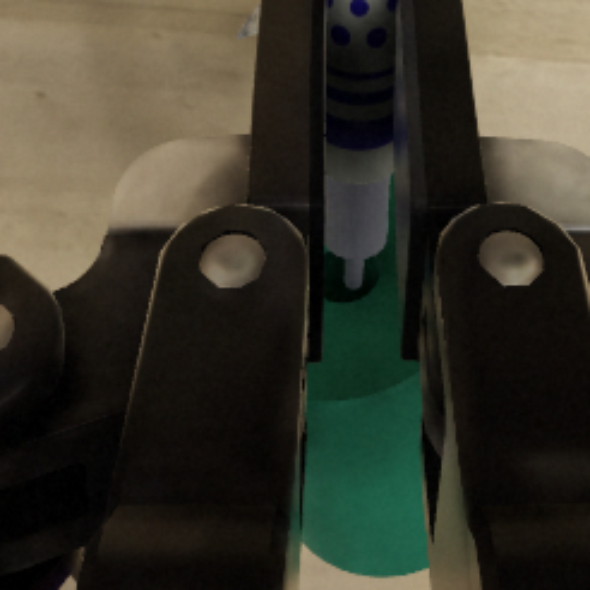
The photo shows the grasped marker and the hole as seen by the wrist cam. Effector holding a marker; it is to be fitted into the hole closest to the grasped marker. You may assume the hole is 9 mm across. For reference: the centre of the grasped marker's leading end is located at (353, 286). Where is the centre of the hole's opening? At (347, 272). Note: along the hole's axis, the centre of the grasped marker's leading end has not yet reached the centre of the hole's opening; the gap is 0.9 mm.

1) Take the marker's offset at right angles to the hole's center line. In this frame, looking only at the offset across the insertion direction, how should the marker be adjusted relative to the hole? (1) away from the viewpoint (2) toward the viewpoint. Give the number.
1
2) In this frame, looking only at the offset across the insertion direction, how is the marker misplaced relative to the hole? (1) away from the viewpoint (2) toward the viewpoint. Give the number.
2
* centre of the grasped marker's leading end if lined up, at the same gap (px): (346, 267)
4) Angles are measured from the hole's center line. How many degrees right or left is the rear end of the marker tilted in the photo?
13° right.
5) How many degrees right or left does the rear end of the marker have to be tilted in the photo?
13° left.
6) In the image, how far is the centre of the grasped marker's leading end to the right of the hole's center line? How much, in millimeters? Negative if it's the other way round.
0.3
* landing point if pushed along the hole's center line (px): (354, 291)
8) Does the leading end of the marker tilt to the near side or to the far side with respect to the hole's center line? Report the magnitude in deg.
near side, 4°
